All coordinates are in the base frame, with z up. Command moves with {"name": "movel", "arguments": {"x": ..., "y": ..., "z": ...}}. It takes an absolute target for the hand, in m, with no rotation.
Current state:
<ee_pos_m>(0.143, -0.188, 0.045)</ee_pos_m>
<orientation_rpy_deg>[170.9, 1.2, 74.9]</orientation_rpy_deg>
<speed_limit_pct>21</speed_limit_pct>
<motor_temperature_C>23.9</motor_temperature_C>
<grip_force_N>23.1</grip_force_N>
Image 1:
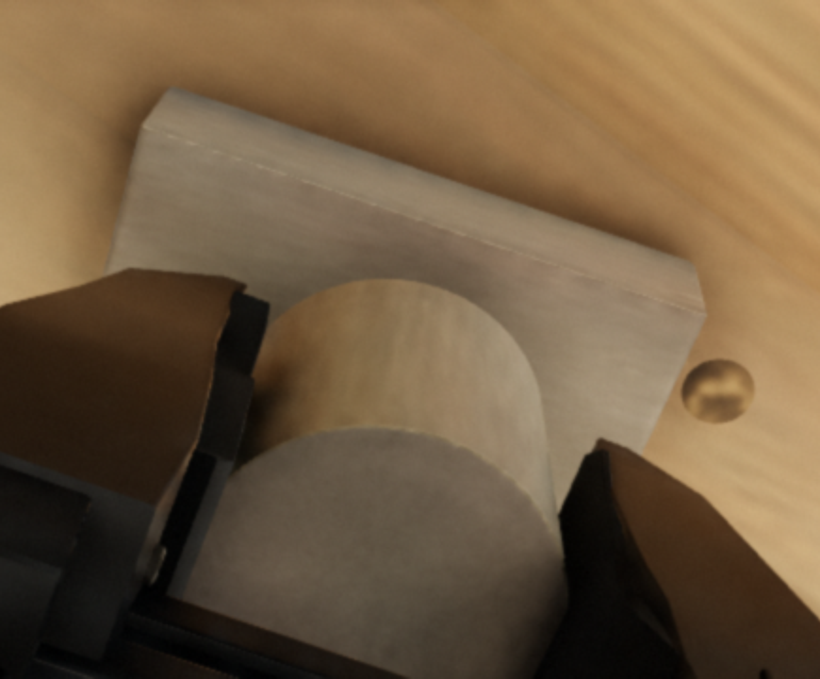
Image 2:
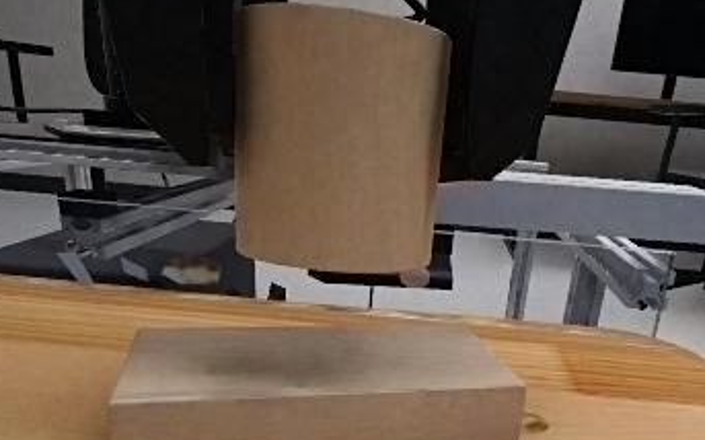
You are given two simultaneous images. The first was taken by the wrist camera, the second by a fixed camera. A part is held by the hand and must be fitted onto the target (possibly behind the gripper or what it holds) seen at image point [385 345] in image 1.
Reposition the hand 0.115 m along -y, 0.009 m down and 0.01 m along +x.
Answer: {"name": "movel", "arguments": {"x": 0.153, "y": -0.303, "z": 0.036}}
